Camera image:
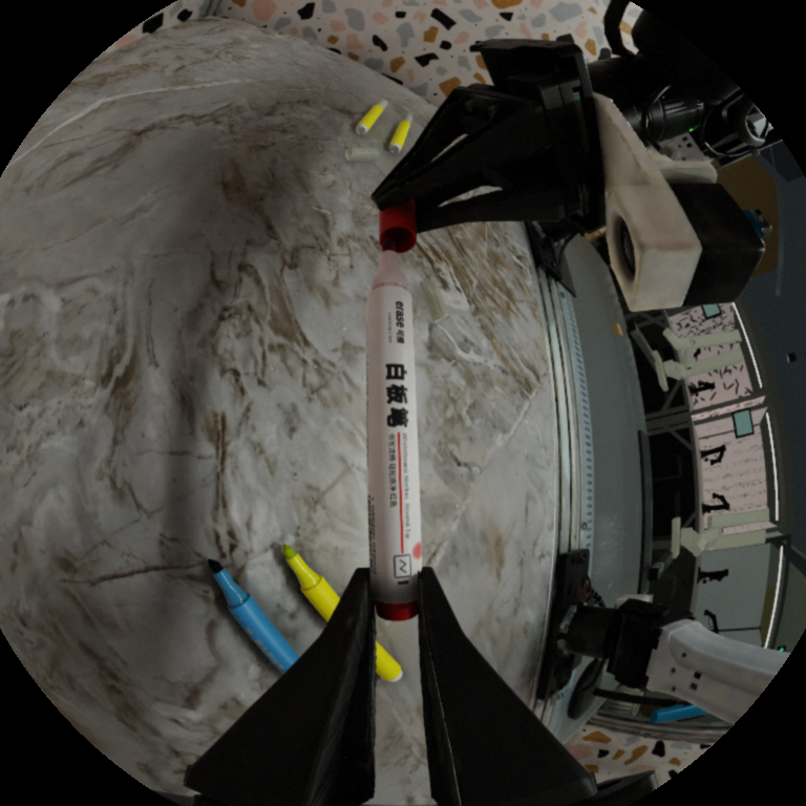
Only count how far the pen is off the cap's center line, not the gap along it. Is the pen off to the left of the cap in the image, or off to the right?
It's off to the left.
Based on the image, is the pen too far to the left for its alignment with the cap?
Yes
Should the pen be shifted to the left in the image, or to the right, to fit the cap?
It should be shifted to the right.
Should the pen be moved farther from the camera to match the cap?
Yes
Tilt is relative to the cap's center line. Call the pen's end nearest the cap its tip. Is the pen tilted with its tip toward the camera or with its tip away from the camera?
It's tilted 10° with its tip toward the camera.
